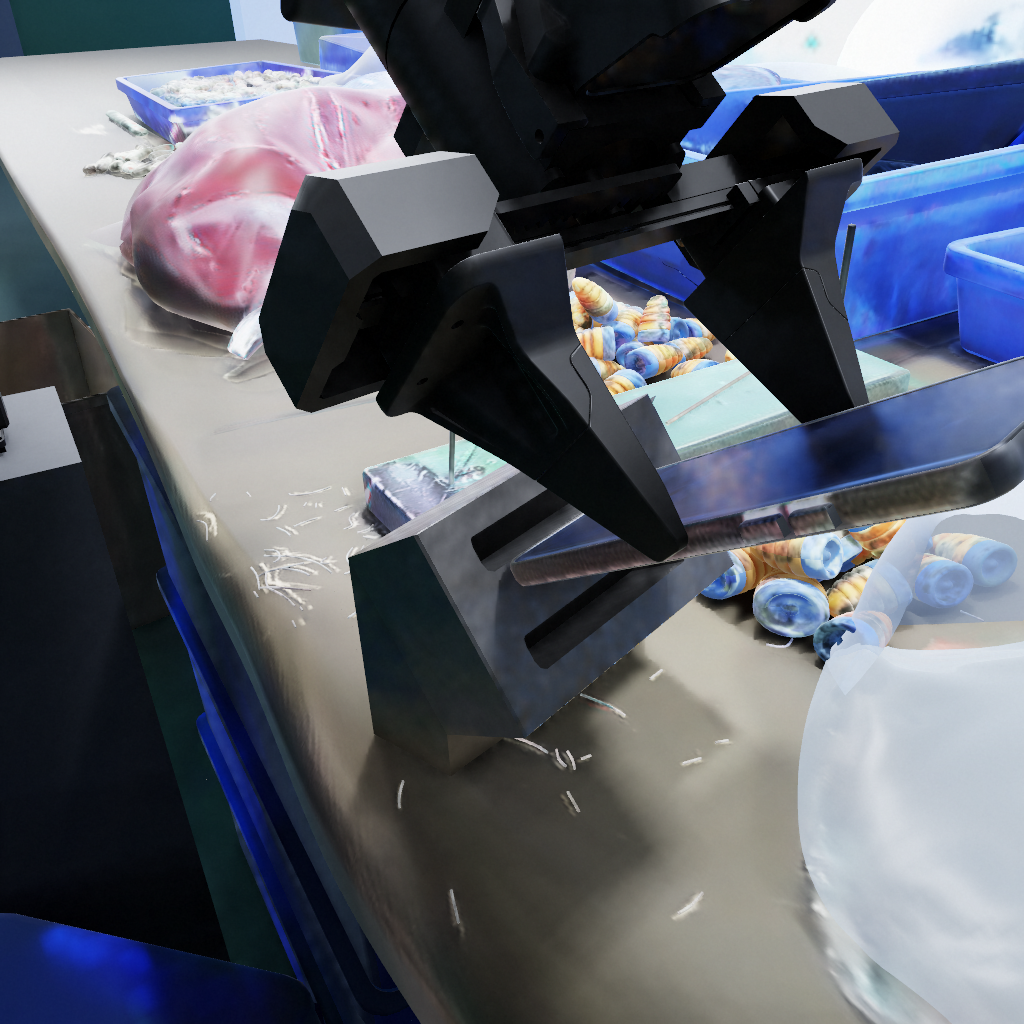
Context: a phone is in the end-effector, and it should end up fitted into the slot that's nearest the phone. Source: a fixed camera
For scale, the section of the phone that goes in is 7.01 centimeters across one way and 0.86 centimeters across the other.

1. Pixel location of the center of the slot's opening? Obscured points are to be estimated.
x=562, y=502
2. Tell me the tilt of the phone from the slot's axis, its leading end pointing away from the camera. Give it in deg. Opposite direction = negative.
+0.6
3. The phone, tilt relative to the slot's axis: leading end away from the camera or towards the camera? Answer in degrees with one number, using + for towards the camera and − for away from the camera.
-0.6
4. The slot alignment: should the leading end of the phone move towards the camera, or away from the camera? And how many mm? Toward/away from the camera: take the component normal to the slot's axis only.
4.1 mm towards
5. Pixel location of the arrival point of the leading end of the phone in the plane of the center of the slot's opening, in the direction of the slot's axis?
x=580, y=527
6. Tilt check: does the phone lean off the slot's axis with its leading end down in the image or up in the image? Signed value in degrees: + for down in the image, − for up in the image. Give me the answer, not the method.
-0.4
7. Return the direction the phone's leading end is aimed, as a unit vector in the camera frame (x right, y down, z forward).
[-0.52, 0.16, 0.84]
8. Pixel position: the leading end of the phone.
x=581, y=527
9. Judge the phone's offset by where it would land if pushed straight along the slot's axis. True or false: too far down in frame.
True
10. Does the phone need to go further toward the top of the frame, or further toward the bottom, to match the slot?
Further toward the top
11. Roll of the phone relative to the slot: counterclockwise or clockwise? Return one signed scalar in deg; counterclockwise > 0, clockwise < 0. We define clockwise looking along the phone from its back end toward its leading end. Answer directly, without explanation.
-0.7
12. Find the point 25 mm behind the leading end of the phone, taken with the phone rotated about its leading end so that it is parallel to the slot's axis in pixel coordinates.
x=631, y=514
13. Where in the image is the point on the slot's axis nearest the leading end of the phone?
x=563, y=502
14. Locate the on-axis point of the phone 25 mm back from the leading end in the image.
x=630, y=515
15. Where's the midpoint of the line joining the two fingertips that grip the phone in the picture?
x=778, y=497
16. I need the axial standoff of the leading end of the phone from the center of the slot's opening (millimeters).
0.9
